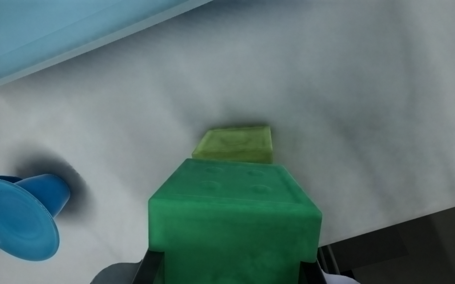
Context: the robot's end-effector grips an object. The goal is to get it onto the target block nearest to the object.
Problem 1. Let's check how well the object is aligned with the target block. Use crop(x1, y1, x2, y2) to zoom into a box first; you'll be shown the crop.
crop(160, 64, 380, 284)
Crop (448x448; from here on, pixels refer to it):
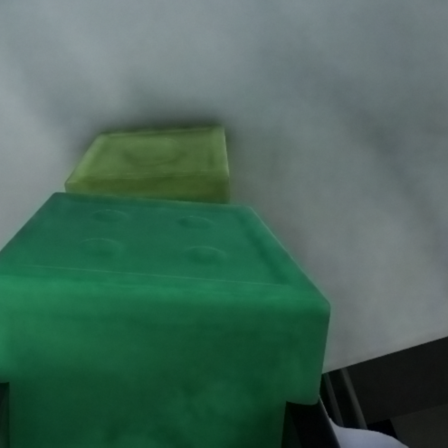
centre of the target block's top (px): [151, 250]
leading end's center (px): [146, 290]
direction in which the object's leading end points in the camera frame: [0.03, -0.18, 0.98]

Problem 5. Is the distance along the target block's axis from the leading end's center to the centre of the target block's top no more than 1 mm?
no
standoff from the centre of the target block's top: 27.2 mm
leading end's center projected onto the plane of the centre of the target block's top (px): [156, 237]
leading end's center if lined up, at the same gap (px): [140, 304]

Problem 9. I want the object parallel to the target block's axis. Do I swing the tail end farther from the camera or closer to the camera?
farther

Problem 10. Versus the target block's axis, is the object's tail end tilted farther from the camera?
no

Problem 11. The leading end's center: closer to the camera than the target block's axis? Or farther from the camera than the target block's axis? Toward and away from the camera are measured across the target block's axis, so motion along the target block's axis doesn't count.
closer

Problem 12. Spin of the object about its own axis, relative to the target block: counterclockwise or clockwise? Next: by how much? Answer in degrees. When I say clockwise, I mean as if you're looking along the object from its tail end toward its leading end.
clockwise, 10°

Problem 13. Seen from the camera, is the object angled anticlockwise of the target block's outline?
No
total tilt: 14°
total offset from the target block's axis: 5.4 mm
